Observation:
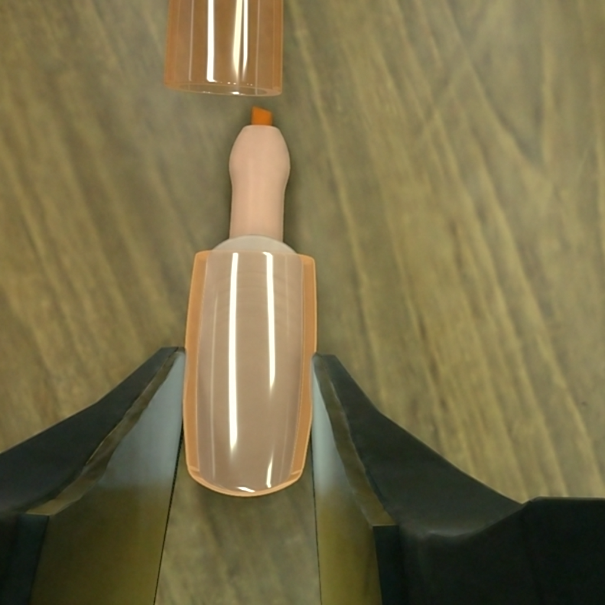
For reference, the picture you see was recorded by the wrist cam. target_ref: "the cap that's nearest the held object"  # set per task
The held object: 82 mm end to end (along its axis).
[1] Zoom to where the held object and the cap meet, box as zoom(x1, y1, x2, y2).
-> zoom(130, 30, 380, 280)
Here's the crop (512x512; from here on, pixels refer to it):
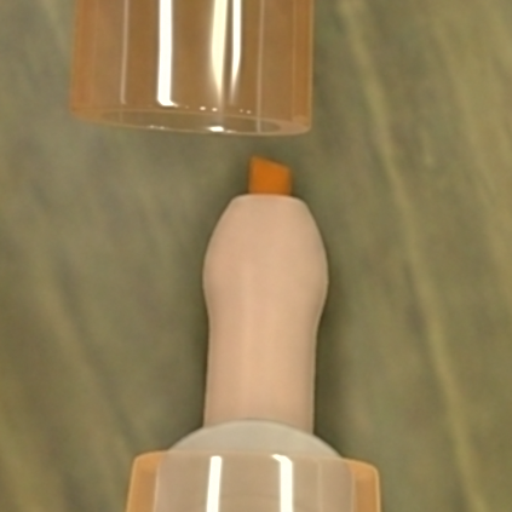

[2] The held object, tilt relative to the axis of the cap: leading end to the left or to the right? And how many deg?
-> Right, 1°

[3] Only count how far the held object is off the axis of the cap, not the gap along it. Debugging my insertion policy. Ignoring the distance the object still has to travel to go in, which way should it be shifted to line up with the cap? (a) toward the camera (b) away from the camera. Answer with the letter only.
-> a

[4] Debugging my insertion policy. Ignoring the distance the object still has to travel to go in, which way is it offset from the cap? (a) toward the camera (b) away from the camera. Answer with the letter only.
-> b
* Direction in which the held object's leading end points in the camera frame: [0.03, -0.99, 0.14]
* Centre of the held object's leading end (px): (270, 158)
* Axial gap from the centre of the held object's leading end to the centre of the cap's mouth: 3.0 mm
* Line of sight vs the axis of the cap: 82°
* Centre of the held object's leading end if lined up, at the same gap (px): (189, 151)
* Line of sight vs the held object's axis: 66°
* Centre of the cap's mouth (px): (190, 121)

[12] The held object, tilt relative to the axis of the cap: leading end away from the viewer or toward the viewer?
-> Away

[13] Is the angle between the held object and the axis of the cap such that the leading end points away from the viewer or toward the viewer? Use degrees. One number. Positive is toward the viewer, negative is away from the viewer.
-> -16
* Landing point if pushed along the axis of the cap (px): (272, 129)
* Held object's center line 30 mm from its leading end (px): (258, 434)
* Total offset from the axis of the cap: 8.7 mm
